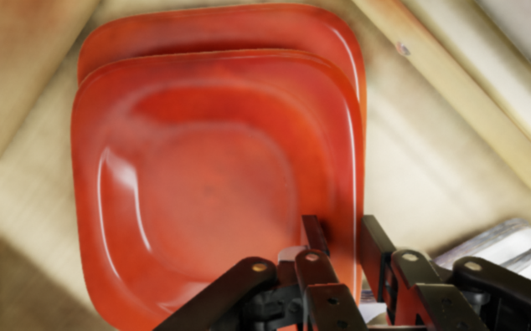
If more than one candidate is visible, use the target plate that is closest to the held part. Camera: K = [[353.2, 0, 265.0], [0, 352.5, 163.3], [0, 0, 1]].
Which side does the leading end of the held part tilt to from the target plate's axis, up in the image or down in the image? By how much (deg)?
12° down
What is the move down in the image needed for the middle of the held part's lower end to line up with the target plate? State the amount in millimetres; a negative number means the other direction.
-17.6
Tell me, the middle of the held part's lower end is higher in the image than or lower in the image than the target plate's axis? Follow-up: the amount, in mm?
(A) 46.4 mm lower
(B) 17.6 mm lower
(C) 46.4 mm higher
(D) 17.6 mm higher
B
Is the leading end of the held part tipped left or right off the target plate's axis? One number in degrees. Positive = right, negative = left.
3
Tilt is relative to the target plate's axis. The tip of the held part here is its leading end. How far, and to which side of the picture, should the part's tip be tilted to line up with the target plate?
3° to the left
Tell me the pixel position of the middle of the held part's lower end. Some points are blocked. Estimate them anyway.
[215, 202]
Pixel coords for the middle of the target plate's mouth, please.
[218, 162]
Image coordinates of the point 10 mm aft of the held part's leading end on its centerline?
[208, 207]
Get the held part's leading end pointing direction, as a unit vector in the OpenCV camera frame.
[0.21, -0.13, 0.97]
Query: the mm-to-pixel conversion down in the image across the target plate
1.7
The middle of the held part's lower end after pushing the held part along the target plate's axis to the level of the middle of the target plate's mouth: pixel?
[222, 191]
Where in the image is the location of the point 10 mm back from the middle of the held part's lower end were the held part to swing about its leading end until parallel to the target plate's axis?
[209, 211]
